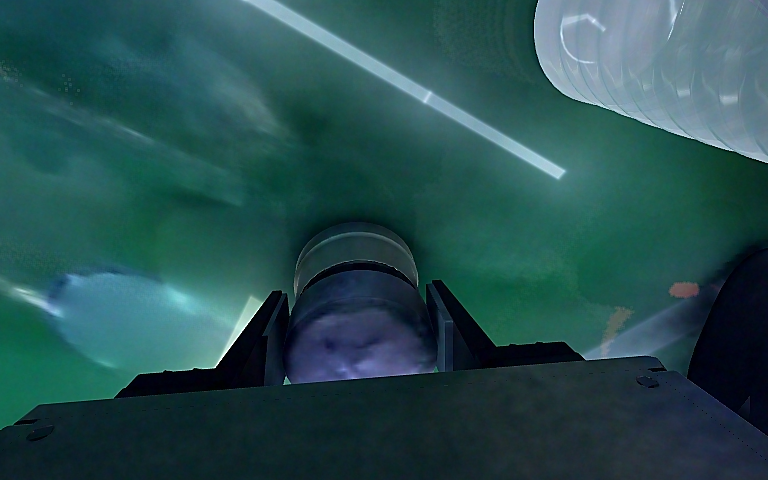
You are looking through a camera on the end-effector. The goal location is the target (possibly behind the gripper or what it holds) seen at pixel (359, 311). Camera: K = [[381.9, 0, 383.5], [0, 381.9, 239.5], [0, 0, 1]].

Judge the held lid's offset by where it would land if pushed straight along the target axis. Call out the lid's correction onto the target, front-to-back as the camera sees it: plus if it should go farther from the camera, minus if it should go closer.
-2.6 mm
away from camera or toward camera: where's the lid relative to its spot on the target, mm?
away from camera, 2.6 mm
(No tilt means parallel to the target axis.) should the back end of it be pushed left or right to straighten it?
right
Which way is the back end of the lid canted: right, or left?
It's canted left.
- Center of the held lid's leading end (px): [360, 328]
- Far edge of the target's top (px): [362, 356]
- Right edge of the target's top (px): [422, 305]
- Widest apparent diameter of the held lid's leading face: 141 px
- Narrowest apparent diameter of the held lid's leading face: 106 px
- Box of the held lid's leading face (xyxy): [289, 269, 429, 377]
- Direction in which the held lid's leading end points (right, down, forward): [-0.08, -0.49, 0.87]
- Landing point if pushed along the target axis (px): [359, 315]
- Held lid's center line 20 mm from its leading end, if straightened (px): [363, 363]
